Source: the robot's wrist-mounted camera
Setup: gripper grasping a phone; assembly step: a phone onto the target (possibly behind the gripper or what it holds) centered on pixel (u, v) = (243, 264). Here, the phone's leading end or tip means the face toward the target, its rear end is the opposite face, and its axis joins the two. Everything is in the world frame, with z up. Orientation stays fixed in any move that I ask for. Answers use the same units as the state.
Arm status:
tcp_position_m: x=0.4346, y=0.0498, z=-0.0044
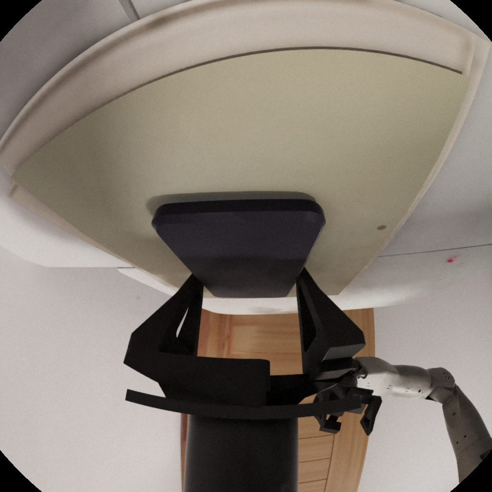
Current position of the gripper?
x=0.4346, y=0.0498, z=-0.0044

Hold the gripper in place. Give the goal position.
x=0.4346, y=0.0498, z=-0.0044
